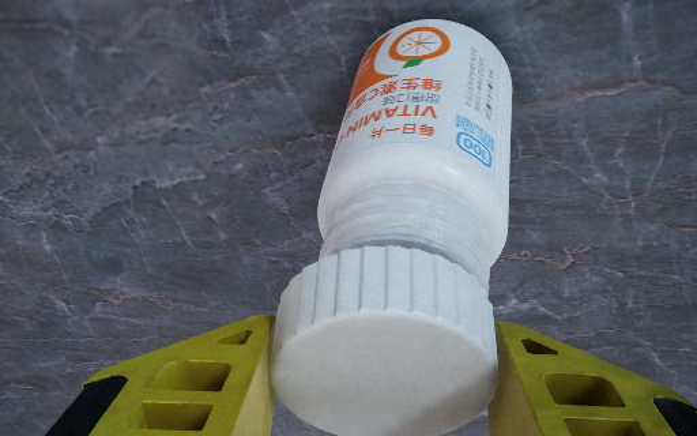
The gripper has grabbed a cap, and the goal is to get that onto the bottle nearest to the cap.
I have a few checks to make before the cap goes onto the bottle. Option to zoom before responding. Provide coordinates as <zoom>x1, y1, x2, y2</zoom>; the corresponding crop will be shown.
<zoom>200, 106, 530, 436</zoom>
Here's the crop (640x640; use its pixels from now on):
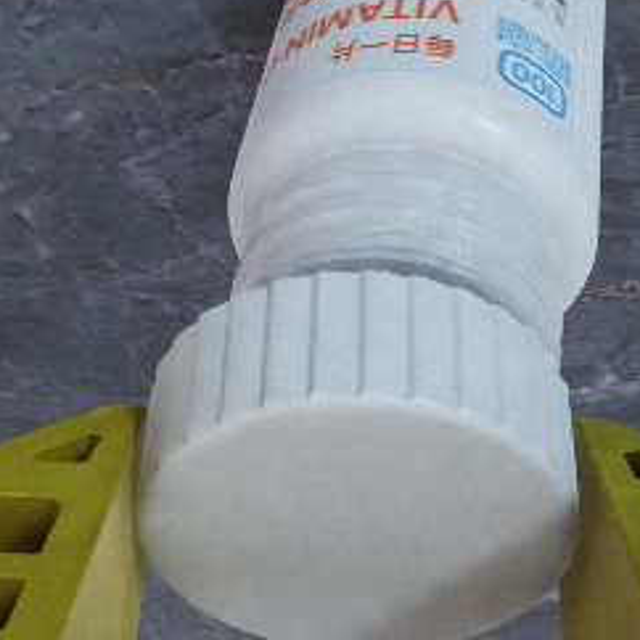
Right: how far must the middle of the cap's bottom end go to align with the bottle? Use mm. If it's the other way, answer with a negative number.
2
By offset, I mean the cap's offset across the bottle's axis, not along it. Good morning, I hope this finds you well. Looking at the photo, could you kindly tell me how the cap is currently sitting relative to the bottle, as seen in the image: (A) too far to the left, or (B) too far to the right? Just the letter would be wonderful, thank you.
A
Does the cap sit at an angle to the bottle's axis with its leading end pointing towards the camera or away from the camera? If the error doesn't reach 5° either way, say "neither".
neither
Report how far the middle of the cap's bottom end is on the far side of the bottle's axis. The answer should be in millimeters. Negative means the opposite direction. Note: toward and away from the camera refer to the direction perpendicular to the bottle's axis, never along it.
-5
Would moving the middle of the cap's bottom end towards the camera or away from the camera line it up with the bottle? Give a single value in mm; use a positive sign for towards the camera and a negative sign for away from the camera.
-5
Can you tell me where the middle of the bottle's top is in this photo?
[385, 371]
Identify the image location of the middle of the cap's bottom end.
[358, 416]
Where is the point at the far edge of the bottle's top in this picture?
[368, 468]
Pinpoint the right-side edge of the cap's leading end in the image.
[565, 432]
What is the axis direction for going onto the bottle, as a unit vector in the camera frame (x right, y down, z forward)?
[0.17, -0.69, 0.70]
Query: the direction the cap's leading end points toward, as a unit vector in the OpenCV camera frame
[0.05, -0.69, 0.73]
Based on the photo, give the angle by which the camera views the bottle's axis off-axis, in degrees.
51°
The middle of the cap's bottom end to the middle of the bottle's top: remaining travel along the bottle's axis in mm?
11 mm
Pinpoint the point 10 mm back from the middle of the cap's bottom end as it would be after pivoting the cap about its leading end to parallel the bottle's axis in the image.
[344, 498]
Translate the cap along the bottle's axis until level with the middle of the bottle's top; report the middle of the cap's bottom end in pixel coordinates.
[372, 335]
